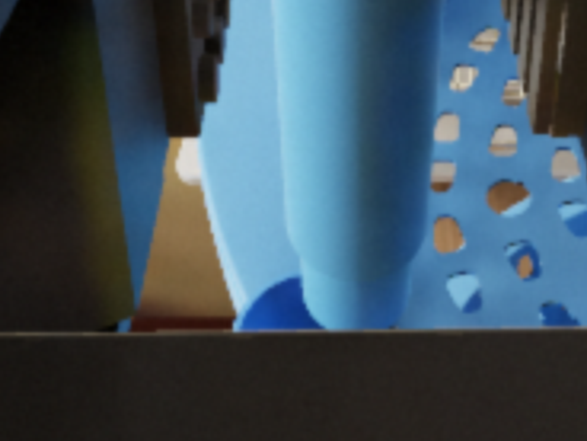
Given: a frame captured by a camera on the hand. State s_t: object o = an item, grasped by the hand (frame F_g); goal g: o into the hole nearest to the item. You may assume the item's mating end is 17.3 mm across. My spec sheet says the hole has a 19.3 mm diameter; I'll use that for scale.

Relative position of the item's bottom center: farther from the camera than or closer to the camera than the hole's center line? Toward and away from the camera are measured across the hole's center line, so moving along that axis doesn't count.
farther

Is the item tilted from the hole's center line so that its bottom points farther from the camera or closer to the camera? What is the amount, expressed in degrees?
farther, 4.1 degrees

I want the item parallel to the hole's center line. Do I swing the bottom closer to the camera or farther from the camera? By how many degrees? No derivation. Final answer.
closer, 4.1 degrees

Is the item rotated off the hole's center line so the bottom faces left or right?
left

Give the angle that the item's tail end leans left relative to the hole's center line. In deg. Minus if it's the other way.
-7.4
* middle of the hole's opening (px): [300, 330]
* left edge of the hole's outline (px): [240, 350]
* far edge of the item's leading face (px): [343, 242]
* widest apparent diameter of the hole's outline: 125 px
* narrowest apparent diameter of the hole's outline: 108 px
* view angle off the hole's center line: 33.8 degrees
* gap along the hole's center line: 3 mm
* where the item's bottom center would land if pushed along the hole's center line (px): [359, 300]
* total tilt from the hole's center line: 8.5 degrees
